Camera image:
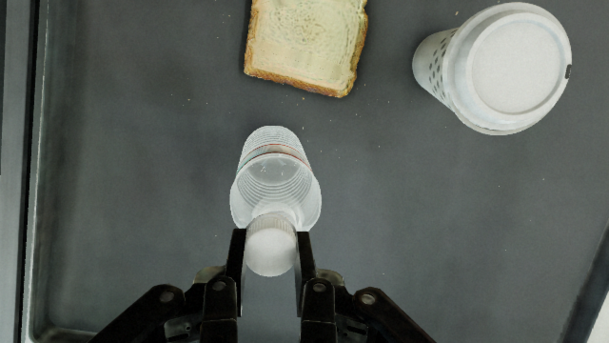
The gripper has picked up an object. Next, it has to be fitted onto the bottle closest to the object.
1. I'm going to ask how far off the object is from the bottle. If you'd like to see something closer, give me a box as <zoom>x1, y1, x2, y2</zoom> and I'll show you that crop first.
<zoom>210, 180, 310, 280</zoom>
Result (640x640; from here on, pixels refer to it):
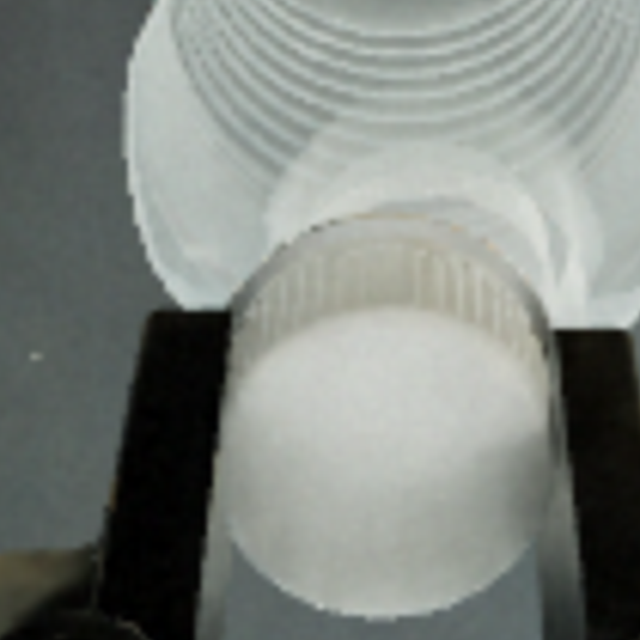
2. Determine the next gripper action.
Shift the object 3 mm to the right and 2 mm further from the camera. Then slide it straight on.
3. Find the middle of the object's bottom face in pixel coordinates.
(384, 369)
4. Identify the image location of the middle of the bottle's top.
(427, 316)
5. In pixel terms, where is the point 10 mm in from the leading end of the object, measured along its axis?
(385, 429)
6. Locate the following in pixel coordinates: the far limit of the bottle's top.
(427, 437)
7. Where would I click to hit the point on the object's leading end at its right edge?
(557, 364)
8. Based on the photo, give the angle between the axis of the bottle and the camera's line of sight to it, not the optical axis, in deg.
23.6°
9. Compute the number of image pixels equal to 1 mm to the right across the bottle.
11.9
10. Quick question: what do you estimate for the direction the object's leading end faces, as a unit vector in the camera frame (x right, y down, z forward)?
[-0.09, -0.29, 0.95]
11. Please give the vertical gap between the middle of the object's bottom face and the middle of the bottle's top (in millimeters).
15 mm
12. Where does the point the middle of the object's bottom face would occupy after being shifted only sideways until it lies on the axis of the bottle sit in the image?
(429, 391)
